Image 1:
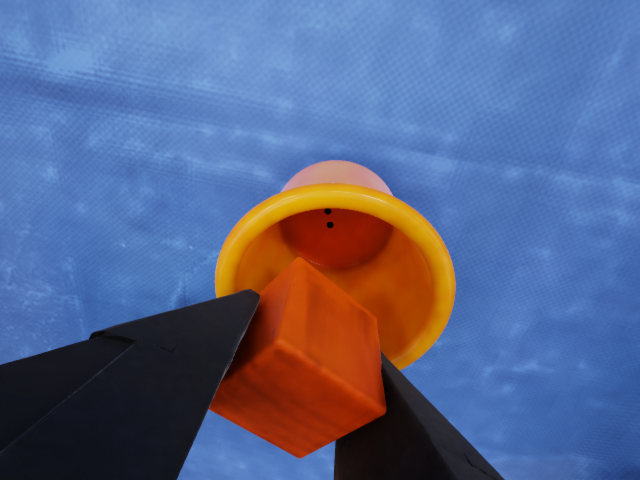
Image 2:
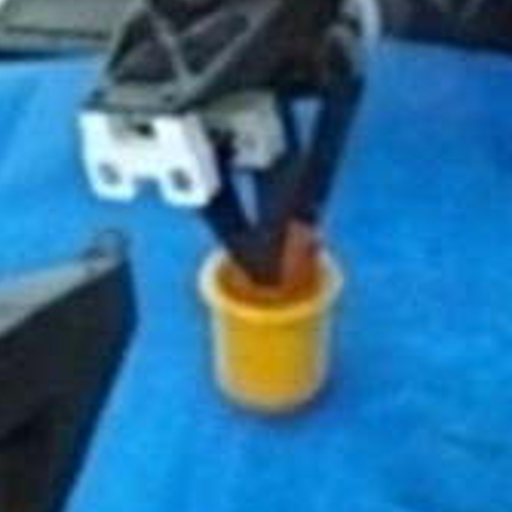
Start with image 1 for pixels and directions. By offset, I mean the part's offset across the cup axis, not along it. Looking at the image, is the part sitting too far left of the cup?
Yes
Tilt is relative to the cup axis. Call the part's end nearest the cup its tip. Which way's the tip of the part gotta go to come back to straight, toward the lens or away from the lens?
Away
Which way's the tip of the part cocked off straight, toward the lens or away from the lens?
Toward
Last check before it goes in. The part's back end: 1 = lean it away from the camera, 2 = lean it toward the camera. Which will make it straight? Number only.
2
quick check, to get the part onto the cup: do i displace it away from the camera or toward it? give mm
toward the camera, 3.3 mm
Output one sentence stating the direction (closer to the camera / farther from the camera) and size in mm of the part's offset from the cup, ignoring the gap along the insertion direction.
The part is 3.3 mm farther from the camera.
